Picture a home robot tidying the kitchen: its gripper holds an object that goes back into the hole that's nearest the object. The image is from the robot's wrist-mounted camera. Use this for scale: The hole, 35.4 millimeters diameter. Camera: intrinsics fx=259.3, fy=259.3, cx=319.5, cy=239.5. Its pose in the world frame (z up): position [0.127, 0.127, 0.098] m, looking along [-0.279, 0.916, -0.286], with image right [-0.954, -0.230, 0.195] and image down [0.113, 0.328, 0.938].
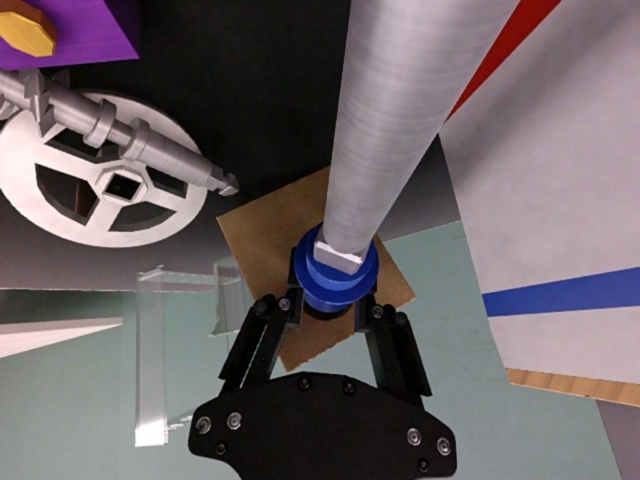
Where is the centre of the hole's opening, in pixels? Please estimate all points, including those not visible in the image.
(326, 289)
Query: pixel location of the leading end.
(328, 282)
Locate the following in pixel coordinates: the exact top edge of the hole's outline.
(325, 259)
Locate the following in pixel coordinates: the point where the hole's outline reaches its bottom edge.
(326, 320)
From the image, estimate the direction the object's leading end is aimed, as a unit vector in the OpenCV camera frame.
[-0.04, 0.35, 0.93]
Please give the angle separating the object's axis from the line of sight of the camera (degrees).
12°
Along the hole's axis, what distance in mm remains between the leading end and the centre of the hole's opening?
Unclear when looking along the axis: about 6 to 22 mm. A side view would settle it.
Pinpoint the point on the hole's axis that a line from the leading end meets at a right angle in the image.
(326, 287)
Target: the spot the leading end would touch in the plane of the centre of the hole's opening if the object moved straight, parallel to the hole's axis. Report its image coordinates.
(327, 284)
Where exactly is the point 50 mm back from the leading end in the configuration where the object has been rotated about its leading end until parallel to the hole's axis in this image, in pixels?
(335, 264)
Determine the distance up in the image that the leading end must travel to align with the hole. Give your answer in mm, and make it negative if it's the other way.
-2.6
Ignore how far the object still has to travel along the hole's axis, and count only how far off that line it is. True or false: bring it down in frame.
True
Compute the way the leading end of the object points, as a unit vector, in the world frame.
[-0.18, 0.98, 0.06]
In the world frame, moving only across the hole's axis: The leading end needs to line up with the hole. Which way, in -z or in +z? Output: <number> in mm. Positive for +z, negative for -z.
2.3
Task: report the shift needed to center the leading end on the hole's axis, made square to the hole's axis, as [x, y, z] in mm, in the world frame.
[1.6, 0.3, 2.3]
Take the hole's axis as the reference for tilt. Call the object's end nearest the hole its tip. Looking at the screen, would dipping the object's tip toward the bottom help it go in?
No
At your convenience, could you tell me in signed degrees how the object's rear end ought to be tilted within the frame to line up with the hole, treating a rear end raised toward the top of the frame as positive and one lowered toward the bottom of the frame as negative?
-3°
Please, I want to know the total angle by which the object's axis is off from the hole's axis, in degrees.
4°
